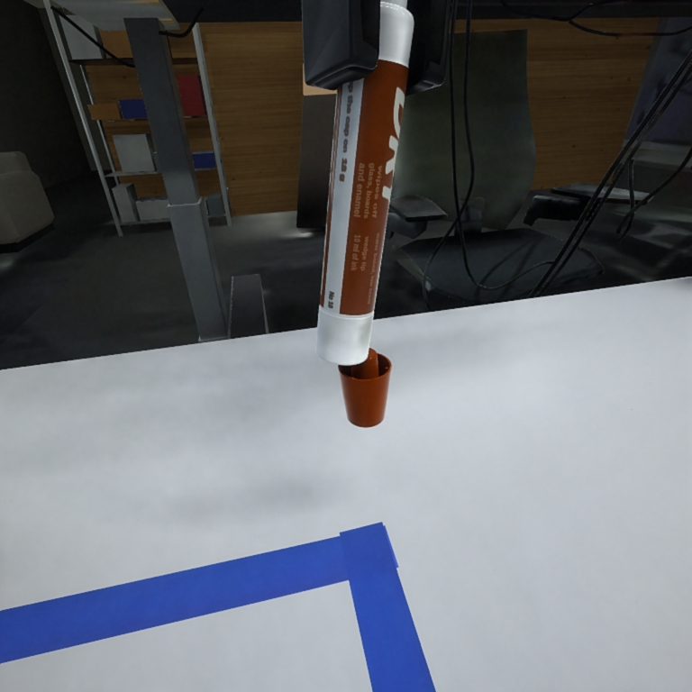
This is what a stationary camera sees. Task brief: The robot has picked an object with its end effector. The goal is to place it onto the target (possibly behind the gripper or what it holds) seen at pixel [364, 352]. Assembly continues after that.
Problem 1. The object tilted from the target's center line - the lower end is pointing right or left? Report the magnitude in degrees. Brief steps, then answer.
Lower end at (341, 353)
50 mm back along its center line: (359, 197)
If it were straight, that would be at (333, 198)
The difference has a component of 25.6 px right
At about 3.57 px/mm, that's 25.6 / 3.57 = 7.2 mm
Its back end leans asin(7.2 / 50) = 8° that way, so its lower end points left
Answer: left, 8 degrees
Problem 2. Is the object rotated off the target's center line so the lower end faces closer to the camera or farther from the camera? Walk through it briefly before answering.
If it were straight, the object would be seen about 59° from end-on
It's seen about 63° from end-on
Its back end leans 63 - 59 = 4° farther from the camera, so its lower end points closer to the camera
Answer: closer
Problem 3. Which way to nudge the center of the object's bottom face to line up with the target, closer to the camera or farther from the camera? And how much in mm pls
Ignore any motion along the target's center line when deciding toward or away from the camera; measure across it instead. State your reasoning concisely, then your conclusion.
Lower end at (341, 353), target at (364, 352)
Gap along the axis ≈ 2.6 mm
Pushed straight on, it lands at (342, 359)
Its miss has a component of 6.2 px closer to the camera
Scale that way ≈ 1.52 px/mm
Offset = 6.2 / 1.52 = 4.1 mm
Answer: farther, 4.1 mm
